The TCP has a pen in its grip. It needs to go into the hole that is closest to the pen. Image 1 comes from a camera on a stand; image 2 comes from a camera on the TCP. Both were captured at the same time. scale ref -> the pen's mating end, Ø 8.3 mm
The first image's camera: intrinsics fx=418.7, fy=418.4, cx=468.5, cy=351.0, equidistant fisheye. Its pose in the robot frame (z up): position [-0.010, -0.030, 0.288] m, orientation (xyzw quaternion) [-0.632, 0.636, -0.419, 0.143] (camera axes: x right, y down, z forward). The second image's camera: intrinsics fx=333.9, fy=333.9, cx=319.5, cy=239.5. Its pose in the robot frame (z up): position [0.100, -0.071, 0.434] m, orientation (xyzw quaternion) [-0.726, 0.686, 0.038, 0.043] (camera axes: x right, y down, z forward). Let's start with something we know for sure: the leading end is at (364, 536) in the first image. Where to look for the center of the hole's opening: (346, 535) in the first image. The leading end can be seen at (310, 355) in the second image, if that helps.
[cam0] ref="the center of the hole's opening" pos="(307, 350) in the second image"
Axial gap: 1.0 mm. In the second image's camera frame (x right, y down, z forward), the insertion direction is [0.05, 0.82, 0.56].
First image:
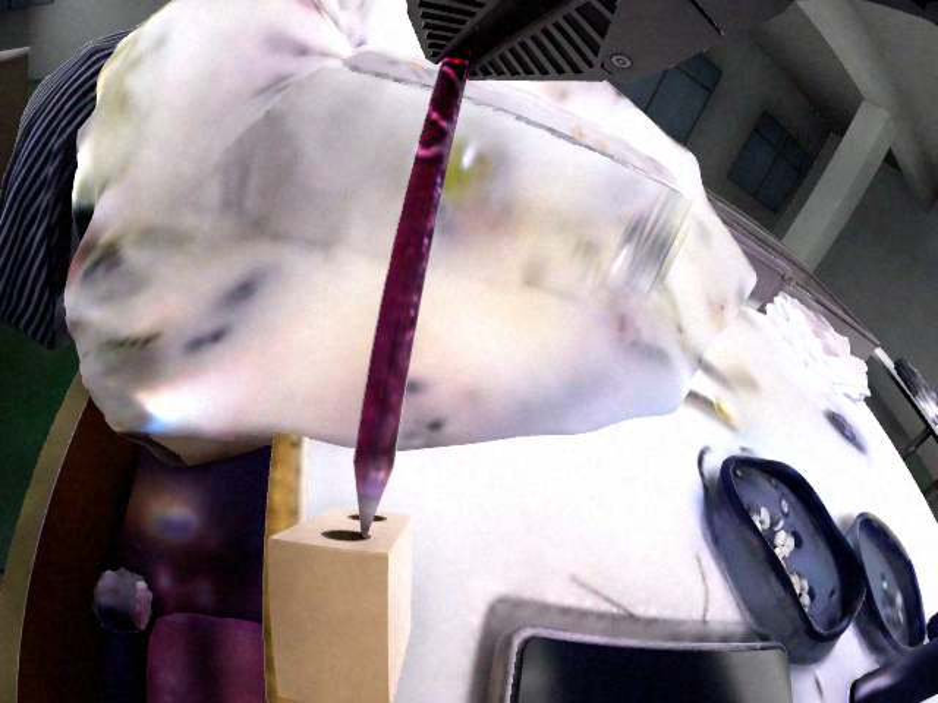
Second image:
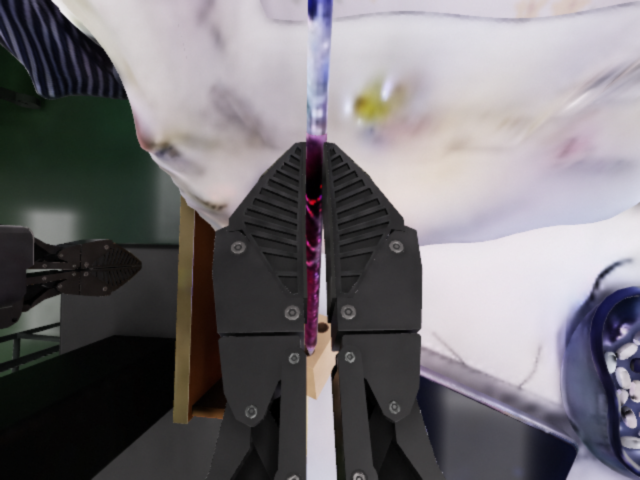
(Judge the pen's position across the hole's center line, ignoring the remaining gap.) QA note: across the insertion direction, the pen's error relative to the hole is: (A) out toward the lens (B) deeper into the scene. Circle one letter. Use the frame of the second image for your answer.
A
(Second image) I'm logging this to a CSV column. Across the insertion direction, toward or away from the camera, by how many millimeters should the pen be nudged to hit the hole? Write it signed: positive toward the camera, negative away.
-5
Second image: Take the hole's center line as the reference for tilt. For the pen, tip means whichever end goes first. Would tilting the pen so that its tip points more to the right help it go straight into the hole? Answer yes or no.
yes
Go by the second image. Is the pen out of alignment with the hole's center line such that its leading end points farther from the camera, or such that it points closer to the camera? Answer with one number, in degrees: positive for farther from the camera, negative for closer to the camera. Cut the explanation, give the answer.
+3
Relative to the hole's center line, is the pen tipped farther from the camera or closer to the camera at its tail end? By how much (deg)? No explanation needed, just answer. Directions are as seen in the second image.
closer, 3°
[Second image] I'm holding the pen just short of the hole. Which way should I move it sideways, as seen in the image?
Left.
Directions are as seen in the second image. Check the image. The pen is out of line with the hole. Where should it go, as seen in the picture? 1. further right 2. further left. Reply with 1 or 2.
2
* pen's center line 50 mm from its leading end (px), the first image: (401, 295)
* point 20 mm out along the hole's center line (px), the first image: (349, 441)
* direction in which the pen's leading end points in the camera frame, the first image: [-0.13, 0.97, -0.22]
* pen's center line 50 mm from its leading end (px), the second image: (311, 305)
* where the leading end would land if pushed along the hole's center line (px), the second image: (310, 356)
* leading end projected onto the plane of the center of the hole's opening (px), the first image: (364, 541)
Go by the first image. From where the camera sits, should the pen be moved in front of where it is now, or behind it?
behind
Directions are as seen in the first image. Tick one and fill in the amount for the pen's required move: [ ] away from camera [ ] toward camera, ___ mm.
Away from camera, 4 mm
